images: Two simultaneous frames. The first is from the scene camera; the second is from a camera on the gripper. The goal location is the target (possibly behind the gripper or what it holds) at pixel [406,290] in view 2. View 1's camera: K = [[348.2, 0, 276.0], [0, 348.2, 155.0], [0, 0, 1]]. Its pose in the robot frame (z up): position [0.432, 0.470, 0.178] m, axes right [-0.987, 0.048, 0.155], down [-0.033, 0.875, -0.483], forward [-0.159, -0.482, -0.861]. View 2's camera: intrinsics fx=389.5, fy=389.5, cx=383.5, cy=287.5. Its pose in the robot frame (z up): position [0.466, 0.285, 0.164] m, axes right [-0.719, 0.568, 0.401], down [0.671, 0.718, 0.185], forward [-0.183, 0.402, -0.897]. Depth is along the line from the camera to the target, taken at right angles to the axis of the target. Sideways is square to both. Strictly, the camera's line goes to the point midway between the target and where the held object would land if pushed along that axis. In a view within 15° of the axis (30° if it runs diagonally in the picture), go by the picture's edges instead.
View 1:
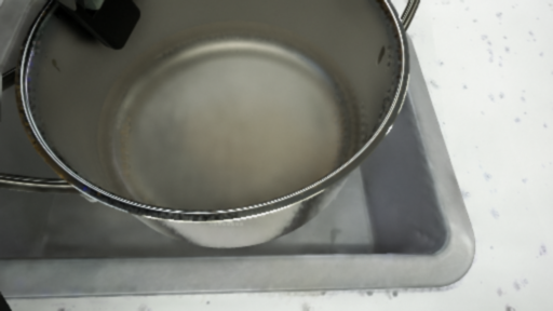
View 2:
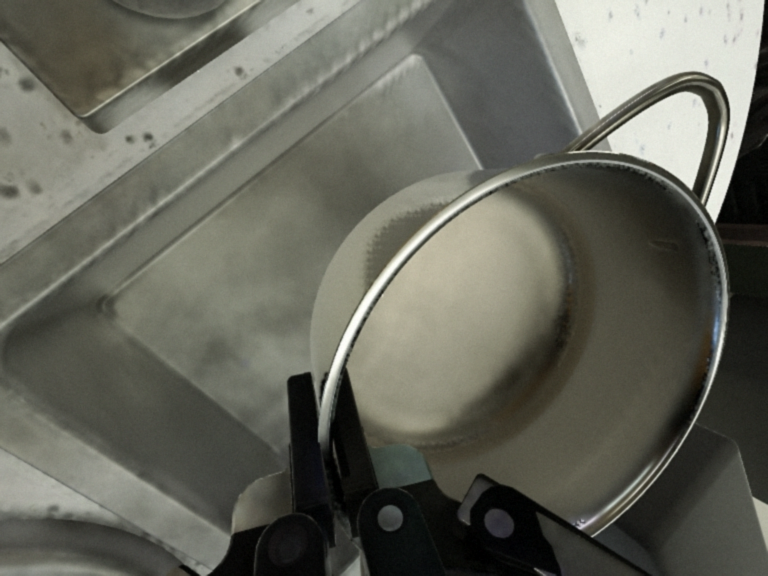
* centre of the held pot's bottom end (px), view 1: [234, 130]
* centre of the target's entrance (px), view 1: [223, 108]
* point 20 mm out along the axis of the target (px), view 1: [225, 84]
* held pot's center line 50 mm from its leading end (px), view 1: [222, 59]
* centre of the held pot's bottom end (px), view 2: [450, 319]
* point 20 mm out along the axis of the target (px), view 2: [431, 301]
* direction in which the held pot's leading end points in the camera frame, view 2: [-0.31, -0.30, 0.90]
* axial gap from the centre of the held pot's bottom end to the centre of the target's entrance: 8.3 mm
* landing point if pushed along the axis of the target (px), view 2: [440, 314]
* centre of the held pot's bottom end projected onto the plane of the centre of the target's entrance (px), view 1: [233, 139]

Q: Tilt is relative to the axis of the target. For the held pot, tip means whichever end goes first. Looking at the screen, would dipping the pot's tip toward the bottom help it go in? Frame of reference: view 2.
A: Yes

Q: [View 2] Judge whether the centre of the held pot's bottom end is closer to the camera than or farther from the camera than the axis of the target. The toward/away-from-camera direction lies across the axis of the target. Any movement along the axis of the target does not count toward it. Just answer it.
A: farther

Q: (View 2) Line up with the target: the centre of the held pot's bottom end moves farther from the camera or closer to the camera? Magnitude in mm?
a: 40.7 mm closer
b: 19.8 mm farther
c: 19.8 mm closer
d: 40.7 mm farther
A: c

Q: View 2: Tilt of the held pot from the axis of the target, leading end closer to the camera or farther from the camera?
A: farther

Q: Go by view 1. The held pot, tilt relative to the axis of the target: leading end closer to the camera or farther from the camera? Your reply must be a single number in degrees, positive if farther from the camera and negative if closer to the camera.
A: +2

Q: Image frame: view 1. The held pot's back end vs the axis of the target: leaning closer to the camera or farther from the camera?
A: closer
